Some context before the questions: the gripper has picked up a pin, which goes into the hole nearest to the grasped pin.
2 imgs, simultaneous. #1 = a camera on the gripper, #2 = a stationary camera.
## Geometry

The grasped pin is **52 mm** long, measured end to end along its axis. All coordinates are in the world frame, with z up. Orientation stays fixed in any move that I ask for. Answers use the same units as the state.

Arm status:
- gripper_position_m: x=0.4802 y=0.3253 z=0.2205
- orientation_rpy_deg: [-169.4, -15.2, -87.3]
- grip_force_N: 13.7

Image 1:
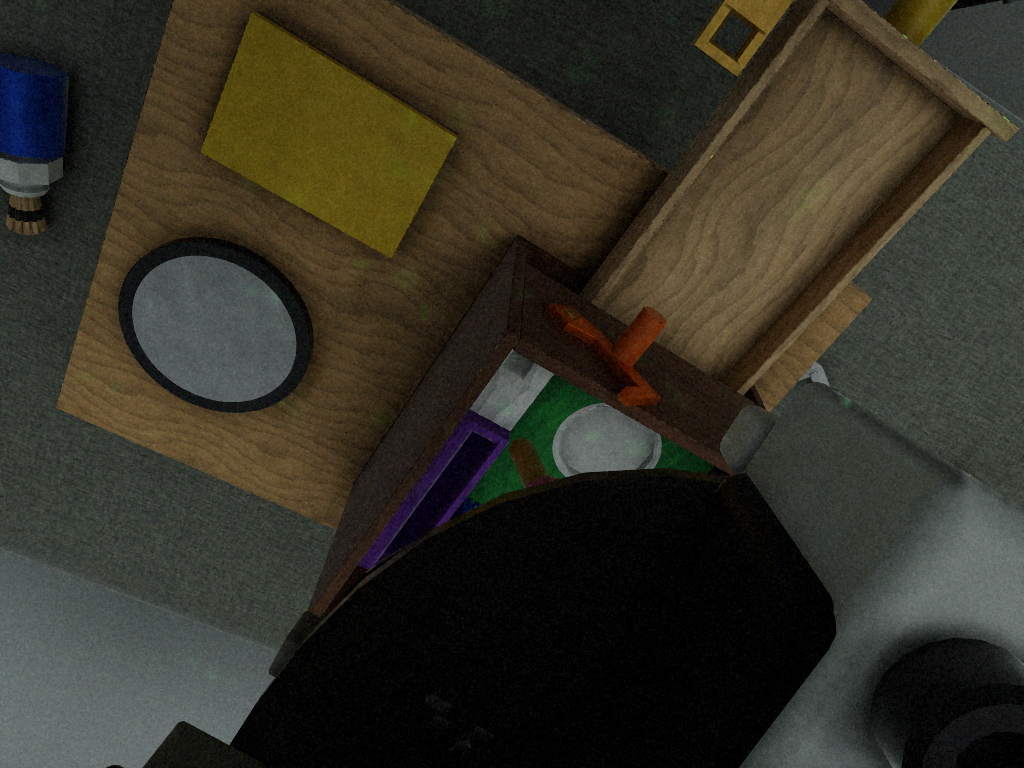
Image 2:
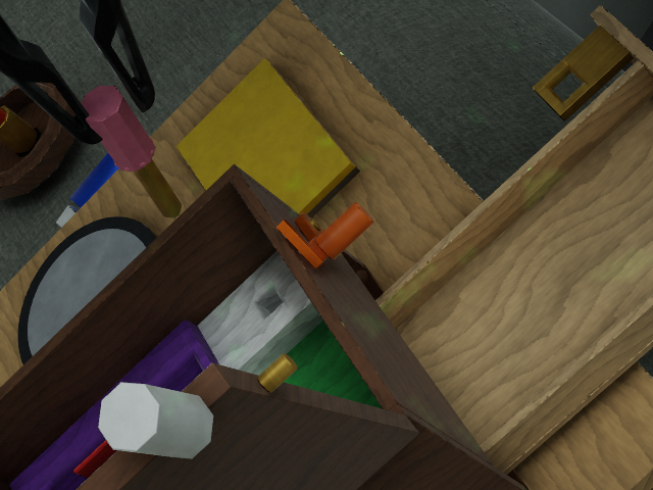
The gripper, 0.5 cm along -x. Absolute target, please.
x=0.4752 y=0.3253 z=0.2205
